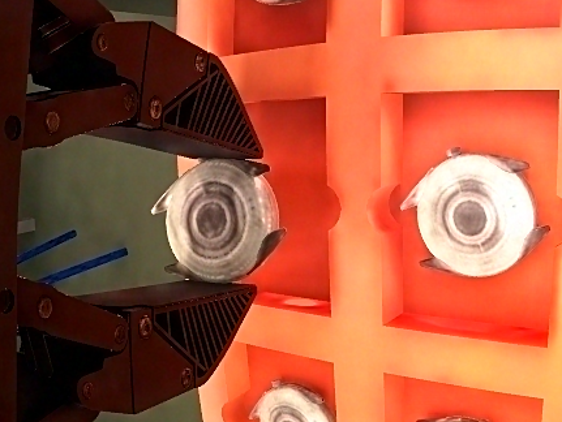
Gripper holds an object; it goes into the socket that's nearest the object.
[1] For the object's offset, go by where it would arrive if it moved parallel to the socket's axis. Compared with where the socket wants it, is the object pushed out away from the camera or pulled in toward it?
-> Pulled in

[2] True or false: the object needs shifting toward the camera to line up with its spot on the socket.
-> False

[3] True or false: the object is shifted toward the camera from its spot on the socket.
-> True

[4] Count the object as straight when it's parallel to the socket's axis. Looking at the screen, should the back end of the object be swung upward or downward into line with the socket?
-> downward

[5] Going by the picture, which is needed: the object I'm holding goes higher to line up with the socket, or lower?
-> higher

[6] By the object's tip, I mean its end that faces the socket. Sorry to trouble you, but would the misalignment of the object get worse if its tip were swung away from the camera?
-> Yes
